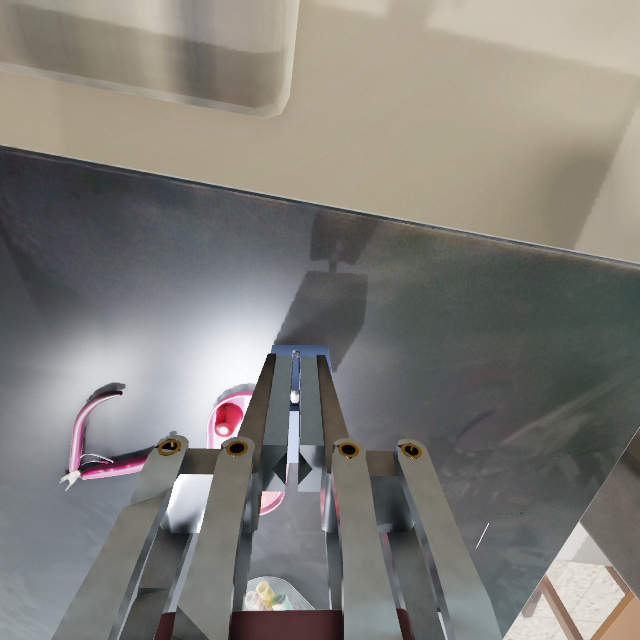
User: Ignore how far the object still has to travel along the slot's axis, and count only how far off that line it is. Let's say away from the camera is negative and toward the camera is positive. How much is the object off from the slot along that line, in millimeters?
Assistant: +1.6 mm
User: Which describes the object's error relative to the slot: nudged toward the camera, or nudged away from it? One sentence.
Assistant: It's nudged toward the camera.
